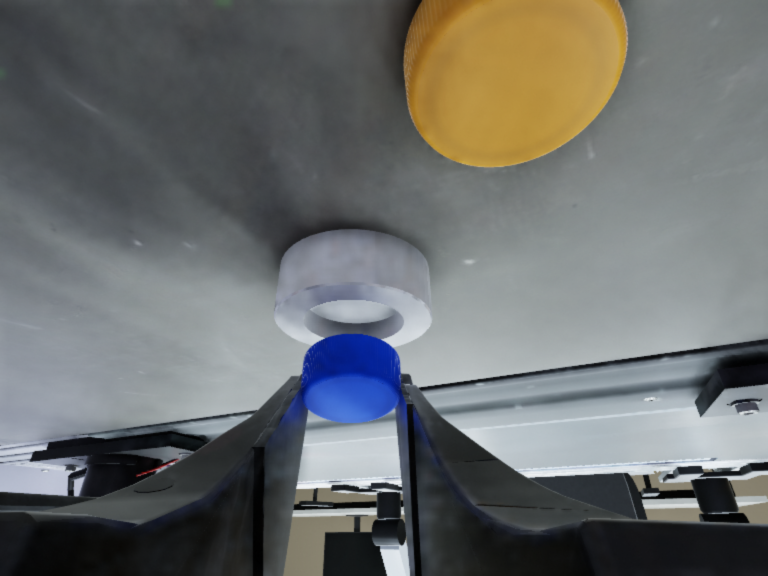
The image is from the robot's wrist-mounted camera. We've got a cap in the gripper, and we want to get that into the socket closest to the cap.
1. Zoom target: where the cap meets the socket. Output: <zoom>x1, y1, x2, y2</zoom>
<zoom>250, 240, 440, 430</zoom>
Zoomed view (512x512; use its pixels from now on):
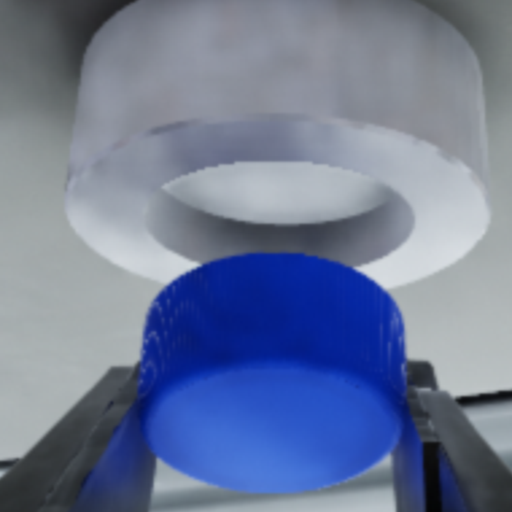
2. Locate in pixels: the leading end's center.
(275, 334)
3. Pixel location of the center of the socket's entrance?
(280, 224)
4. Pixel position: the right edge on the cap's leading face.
(404, 336)
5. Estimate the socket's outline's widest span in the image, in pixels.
272
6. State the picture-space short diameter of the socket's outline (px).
115
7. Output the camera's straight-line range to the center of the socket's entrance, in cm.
14.8 cm
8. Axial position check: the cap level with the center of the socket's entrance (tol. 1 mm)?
no
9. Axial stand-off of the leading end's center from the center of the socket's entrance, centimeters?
1.58 cm
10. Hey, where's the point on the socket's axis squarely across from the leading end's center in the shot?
(276, 341)
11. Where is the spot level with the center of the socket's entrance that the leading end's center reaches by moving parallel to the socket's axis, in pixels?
(278, 215)
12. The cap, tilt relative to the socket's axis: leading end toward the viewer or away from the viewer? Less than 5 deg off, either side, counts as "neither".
away
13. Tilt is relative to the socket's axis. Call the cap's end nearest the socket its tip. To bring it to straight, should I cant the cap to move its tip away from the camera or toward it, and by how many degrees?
Tip toward the camera, 16°
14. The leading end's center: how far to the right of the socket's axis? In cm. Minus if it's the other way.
-0.02
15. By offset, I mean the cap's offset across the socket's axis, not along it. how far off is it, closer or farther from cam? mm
closer, 2.6 mm
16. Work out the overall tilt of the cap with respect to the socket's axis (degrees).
16
